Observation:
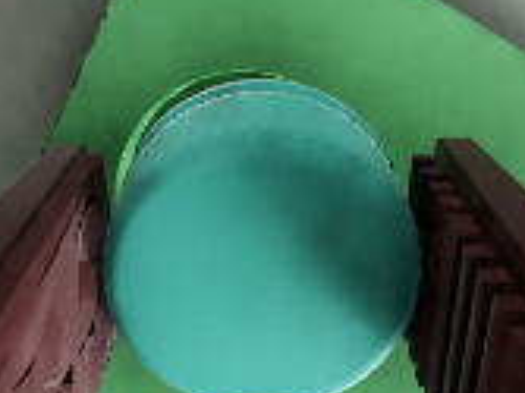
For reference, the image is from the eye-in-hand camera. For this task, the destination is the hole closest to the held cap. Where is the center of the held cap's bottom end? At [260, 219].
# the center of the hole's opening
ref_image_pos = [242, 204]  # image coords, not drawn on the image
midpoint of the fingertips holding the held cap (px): [260, 235]
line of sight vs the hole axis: 9°
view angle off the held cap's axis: 24°
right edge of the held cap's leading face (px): [398, 219]
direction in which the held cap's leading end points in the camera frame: [0.01, -0.50, 0.87]
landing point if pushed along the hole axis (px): [259, 205]

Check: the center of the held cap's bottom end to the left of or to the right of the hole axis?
right

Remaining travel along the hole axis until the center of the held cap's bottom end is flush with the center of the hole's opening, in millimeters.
Can't tell exactly when looking along the axis: roughly 9 to 20 mm. A look from the side would help.

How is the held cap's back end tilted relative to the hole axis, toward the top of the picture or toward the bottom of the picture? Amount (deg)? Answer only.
14° down

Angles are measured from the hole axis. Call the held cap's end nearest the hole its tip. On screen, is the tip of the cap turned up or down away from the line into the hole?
up
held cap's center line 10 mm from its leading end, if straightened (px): [260, 236]
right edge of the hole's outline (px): [370, 204]
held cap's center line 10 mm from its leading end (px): [260, 257]
